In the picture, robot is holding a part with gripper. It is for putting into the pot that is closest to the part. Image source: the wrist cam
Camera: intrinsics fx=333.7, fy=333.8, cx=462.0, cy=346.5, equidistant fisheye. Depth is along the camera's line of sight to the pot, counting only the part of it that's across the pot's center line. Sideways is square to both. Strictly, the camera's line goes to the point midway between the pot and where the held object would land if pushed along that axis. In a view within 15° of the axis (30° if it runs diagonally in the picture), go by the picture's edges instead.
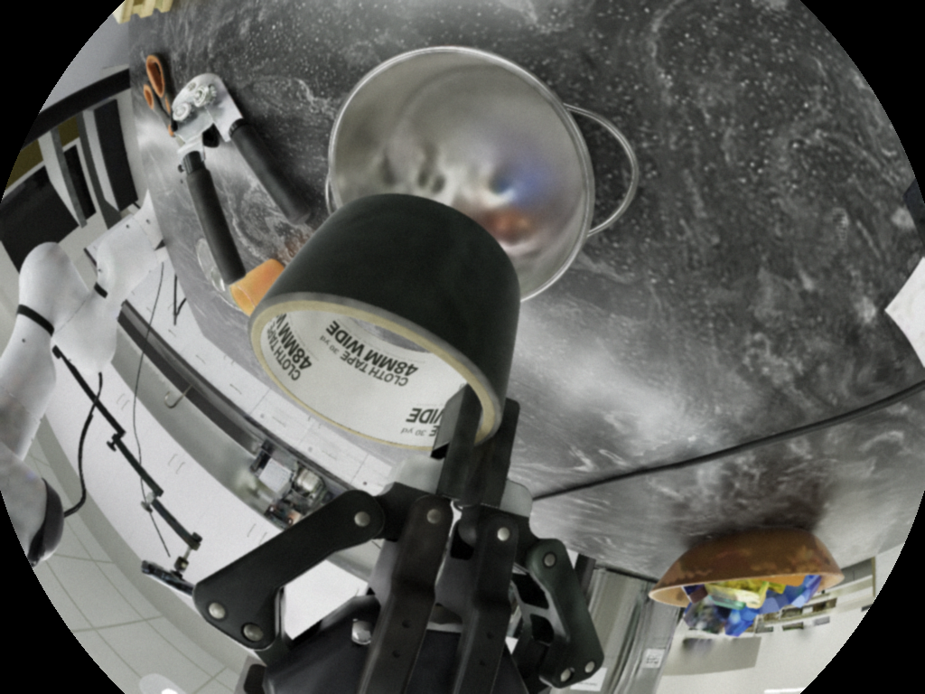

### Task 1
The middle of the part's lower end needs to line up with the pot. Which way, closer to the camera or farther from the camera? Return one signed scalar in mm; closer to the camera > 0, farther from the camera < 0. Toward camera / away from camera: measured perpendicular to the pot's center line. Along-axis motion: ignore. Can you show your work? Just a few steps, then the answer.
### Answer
Leading end at [409, 292], pot at [440, 193]
Gap along the axis ≈ 30.3 mm
Pushed straight in, it lands at [442, 255]
Its miss has a component of 41.9 px farther from the camera
Scale that way ≈ 1.83 px/mm
Offset = 41.9 / 1.83 = 22.9 mm
=> 22.9
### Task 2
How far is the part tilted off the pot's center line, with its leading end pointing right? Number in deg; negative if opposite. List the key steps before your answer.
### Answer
Leading end at [409, 292]
30 mm back along its center line: [383, 350]
If it were straight, that would be at [367, 342]
The difference has a component of 16.8 px right
At about 2.87 px/mm, that's 16.8 / 2.87 = 5.9 mm
Its tail end leans asin(5.9 / 30) = 11° that way, so its leading end points left
=> -11
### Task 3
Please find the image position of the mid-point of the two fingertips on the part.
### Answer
[481, 403]
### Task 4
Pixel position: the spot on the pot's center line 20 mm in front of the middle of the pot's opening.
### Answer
[416, 211]
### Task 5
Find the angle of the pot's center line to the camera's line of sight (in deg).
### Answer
33°
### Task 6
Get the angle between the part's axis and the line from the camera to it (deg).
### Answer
47°
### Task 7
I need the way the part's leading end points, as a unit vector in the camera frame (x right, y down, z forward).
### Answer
[0.20, -0.77, 0.61]
